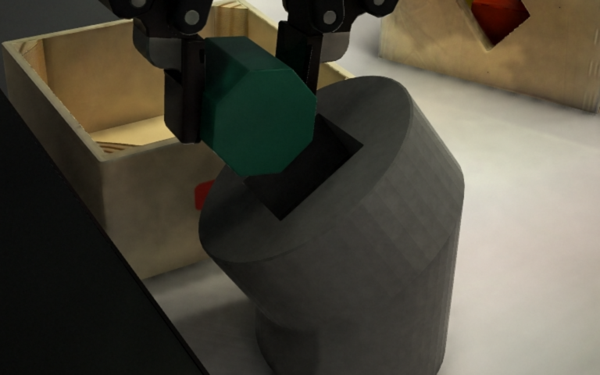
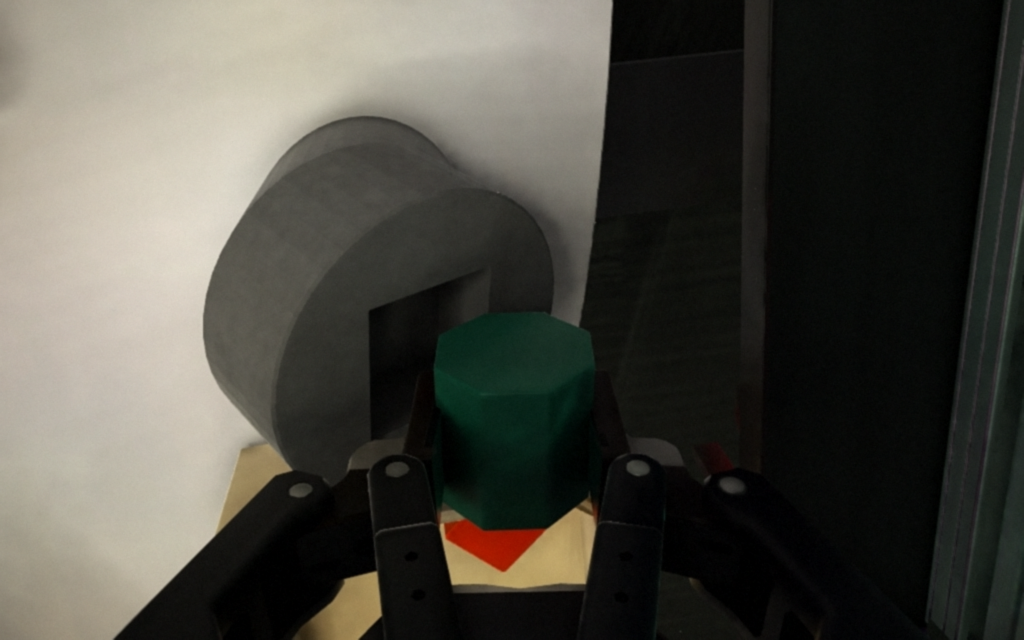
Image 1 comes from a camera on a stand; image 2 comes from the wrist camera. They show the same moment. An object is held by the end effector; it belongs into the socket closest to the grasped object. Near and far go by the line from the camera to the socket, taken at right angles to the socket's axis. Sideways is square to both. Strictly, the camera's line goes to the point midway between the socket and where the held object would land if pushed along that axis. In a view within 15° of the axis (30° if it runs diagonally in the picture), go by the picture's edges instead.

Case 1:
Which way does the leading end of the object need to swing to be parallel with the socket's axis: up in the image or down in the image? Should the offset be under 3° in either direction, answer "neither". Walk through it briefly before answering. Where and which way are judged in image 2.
Leading end at x=464, y=389
30 mm back along its center line: x=548, y=437
If it were straight, that would be at x=542, y=451
The difference has a component of 14.8 px up in the image
At about 4.2 px/mm, that's 14.8 / 4.2 = 3.5 mm
Its rear end leans asin(3.5 / 30) = 7° that way, so its leading end points down in the image
Final answer: up
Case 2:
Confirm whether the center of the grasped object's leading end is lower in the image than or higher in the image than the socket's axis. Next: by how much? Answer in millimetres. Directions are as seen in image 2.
2.3 mm lower
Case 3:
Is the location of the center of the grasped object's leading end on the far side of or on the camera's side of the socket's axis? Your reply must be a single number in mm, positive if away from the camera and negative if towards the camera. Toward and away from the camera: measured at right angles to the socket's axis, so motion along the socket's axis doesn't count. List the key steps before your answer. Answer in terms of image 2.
Image 2: leading end at x=464, y=389, socket at x=431, y=353
Image 1: leading end at x=273, y=136, socket at x=300, y=164
Let g be the gap along the axis, d the offset away from image 2's camera, and s the offset downward in image 2
s ≈ 2.3 mm
In image 2 it looks 12.6 mm out along the axis: 0.76 g + 0.65 d = 12.6
In image 1 it looks -1.2 mm across the axis (right is positive): -0.72 d + 0.69 s = -1.2
Solving: g = 13.3 mm, d = 3.9 mm
Final answer: +3.9
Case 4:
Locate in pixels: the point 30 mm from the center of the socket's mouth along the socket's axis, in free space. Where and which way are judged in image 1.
x=252, y=105
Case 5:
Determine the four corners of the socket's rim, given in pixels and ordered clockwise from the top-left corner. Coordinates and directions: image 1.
x=241, y=181, x=318, y=113, x=365, y=145, x=280, y=221
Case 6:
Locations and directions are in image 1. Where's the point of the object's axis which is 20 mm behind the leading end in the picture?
x=240, y=101
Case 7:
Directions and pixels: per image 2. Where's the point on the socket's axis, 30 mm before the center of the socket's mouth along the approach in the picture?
x=504, y=409
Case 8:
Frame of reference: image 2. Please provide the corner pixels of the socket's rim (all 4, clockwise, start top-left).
x=367, y=309, x=491, y=265, x=483, y=388, x=371, y=441
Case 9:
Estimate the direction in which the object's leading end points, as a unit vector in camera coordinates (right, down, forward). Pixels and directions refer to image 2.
[-0.71, -0.32, 0.62]
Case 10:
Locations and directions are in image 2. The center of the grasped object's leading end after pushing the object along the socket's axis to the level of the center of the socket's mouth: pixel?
x=433, y=365
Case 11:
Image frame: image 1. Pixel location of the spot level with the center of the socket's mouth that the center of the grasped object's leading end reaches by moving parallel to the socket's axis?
x=294, y=162
